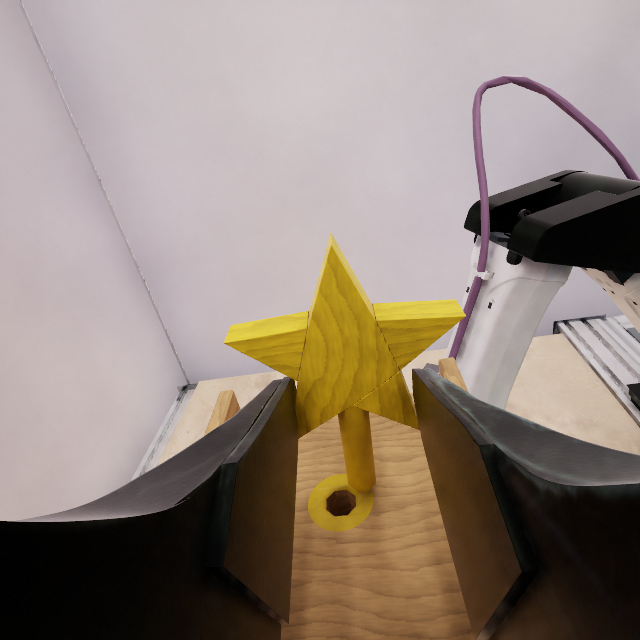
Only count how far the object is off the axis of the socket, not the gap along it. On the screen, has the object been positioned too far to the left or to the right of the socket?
It has been positioned too far to the right.

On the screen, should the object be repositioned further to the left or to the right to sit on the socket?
It should be repositioned further to the left.

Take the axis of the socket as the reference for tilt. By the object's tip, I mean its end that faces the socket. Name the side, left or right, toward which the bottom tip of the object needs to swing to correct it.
right

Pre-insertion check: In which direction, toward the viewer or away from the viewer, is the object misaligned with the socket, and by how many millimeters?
Away from the viewer, 2 mm

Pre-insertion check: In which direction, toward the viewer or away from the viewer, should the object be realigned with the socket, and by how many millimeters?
Toward the viewer, 2 mm

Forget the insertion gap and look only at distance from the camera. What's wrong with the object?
Too far from the camera.
